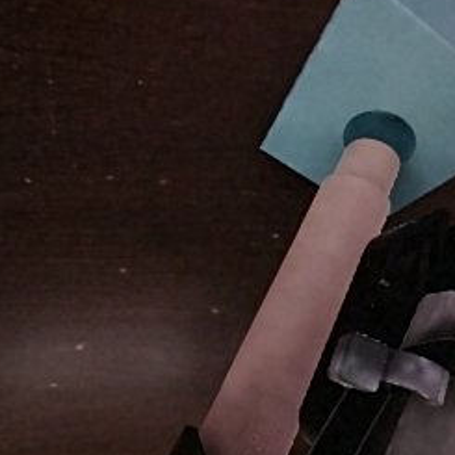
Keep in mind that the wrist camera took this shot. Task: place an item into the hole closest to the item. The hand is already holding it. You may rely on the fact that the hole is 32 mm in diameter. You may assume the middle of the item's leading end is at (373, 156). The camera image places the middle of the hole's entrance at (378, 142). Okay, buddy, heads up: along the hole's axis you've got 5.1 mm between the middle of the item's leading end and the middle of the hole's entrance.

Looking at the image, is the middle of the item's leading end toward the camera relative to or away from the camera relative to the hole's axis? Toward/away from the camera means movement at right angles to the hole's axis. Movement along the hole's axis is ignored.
away
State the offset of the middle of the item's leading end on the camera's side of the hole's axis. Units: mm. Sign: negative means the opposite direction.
-3
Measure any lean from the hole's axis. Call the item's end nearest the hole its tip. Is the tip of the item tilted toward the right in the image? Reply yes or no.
yes
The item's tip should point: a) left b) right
a
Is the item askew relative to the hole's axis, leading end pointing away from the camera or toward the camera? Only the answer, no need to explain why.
toward
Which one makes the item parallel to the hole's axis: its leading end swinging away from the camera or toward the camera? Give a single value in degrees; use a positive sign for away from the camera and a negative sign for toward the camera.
10.7
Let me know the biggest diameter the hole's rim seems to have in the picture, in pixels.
74
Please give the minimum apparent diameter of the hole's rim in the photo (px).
58
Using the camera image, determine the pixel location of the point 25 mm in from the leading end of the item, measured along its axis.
(351, 204)
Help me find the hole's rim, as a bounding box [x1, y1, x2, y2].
[342, 110, 416, 169]
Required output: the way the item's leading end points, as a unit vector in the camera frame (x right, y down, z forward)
[0.42, -0.89, 0.17]
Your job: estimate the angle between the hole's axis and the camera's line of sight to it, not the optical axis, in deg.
43.9
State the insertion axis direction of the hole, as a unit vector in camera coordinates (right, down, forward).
[0.36, -0.86, 0.36]
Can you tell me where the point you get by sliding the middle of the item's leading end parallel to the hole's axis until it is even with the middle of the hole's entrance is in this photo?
(376, 148)
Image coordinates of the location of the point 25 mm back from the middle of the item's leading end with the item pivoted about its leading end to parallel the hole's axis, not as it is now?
(357, 200)
